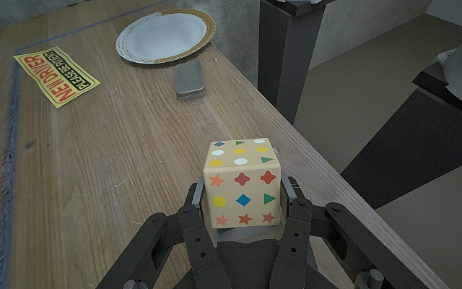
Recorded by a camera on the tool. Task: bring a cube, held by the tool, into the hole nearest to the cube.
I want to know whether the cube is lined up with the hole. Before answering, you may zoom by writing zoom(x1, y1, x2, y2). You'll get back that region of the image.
zoom(150, 139, 300, 289)
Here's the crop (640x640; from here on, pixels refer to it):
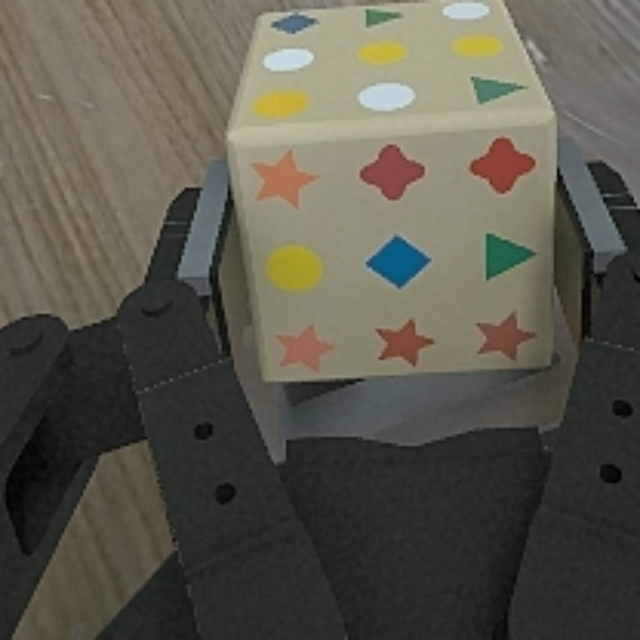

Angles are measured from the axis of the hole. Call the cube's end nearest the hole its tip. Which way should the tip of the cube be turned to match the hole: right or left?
Right

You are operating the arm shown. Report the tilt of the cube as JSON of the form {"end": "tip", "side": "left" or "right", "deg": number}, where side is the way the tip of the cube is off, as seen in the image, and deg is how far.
{"end": "tip", "side": "left", "deg": 10}

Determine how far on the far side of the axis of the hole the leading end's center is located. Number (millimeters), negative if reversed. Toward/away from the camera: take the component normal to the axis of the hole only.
-1.3

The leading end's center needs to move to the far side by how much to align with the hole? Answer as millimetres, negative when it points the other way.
+1.3

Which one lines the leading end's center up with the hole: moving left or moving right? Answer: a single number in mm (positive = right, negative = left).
-4.8

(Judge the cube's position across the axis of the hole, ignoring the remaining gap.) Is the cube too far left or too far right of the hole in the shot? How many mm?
Right, 4.8 mm

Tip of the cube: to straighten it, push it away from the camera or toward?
Toward

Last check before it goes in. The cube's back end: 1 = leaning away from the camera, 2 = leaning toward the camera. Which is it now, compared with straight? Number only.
2

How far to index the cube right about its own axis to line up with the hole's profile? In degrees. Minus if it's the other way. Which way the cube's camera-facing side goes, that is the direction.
+11

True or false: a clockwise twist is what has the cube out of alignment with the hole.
True
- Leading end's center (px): (398, 283)
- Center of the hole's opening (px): (398, 355)
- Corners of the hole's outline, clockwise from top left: (272, 349), (484, 274), (565, 362), (279, 468)
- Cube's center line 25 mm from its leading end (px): (392, 190)
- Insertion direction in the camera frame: [0.30, 0.95, 0.03]
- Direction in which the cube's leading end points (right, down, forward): [0.08, 0.92, 0.38]
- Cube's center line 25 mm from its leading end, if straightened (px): (366, 179)
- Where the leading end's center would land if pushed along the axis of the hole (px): (419, 350)
